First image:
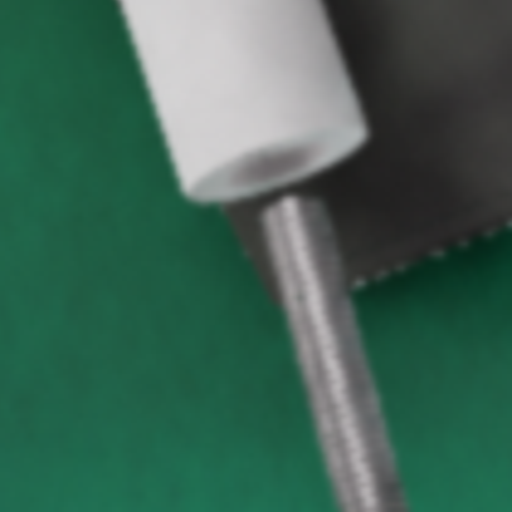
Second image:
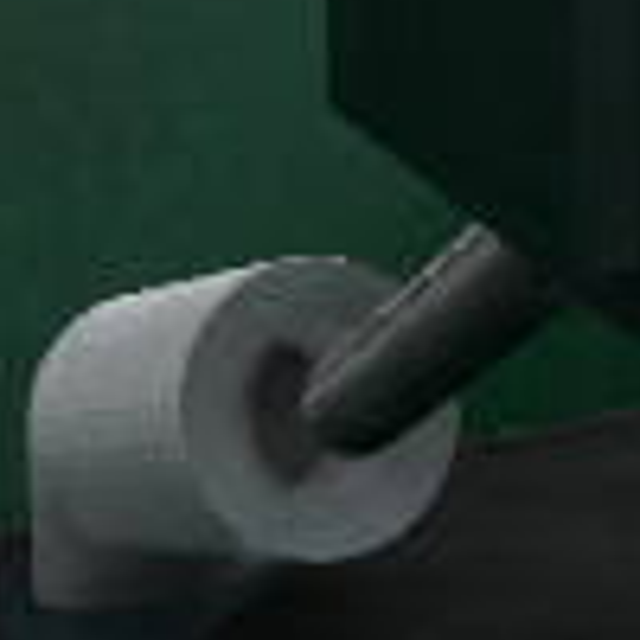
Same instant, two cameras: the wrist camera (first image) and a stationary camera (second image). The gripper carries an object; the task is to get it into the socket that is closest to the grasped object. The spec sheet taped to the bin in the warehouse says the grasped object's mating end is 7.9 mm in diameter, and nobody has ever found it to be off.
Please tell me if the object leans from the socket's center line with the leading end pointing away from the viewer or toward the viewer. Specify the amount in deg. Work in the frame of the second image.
away, 2°
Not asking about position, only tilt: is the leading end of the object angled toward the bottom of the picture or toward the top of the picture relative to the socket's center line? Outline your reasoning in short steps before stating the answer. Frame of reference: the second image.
Leading end at (353, 406)
30 mm back along its center line: (515, 270)
If it were straight, that would be at (544, 387)
The difference has a component of 119.6 px toward the top of the picture
At about 15.5 px/mm, that's 119.6 / 15.5 = 7.7 mm
Its back end leans asin(7.7 / 30) = 15° that way, so its leading end points toward the bottom of the picture
So: down
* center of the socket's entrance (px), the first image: (277, 165)
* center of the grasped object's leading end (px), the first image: (293, 212)
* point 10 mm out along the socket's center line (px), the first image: (304, 242)
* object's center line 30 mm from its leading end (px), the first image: (355, 443)
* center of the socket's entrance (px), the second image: (320, 409)
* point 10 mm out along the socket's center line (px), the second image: (375, 404)
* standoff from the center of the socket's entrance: 6.1 mm
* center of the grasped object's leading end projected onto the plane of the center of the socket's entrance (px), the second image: (320, 409)
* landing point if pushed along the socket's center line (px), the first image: (277, 165)
